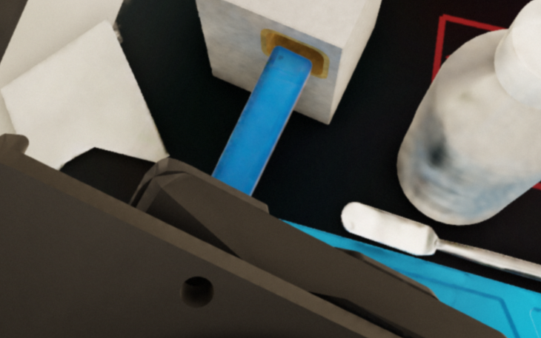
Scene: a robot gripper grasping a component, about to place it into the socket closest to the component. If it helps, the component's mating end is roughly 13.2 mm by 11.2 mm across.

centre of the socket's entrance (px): (294,54)
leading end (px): (293,57)
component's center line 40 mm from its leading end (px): (239,169)
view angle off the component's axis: 61.2°
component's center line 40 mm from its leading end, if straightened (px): (236,172)
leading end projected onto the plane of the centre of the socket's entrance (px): (295,54)
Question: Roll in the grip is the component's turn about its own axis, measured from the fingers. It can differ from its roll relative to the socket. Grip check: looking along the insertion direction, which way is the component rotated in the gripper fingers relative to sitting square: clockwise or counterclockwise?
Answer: Counterclockwise
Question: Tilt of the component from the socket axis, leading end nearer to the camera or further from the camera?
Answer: further
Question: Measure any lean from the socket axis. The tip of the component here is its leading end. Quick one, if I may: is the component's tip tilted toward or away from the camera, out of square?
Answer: Away
